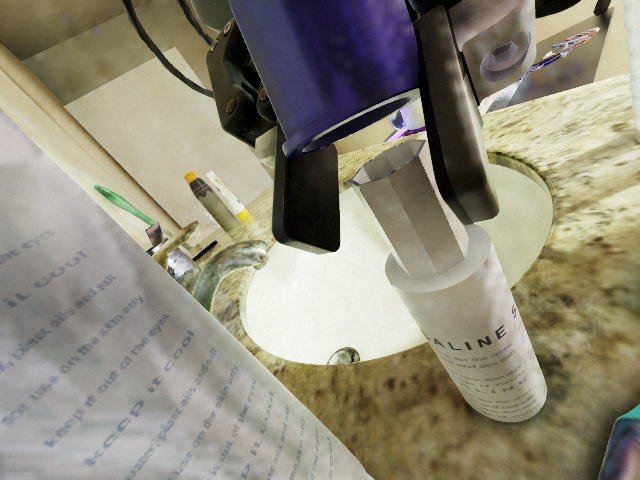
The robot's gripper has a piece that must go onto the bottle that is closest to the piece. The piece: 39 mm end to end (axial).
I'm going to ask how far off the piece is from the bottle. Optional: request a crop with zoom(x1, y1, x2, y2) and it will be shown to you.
zoom(180, 0, 550, 370)
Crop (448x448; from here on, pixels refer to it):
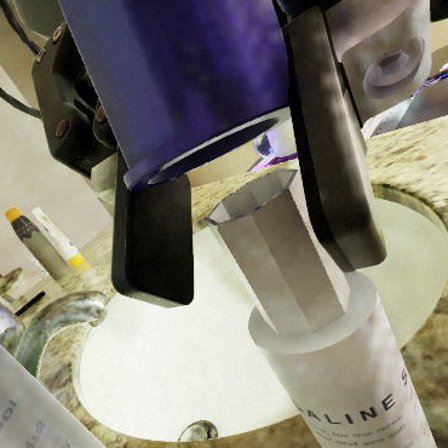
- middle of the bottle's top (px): [249, 196]
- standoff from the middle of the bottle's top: 14.2 mm
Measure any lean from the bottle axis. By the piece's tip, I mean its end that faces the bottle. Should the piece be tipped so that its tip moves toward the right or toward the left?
Its tip should move toward the right.
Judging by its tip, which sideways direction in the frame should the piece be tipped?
Right
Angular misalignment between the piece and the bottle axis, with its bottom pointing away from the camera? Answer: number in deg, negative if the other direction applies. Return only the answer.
-14
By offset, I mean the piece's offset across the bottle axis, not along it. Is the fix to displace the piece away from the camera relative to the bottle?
Yes
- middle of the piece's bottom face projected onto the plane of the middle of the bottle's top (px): [244, 215]
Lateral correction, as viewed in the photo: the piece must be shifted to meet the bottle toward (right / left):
Right
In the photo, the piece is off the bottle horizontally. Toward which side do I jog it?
The right side
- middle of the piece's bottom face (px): [211, 153]
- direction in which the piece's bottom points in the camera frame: [0.40, 0.89, 0.22]
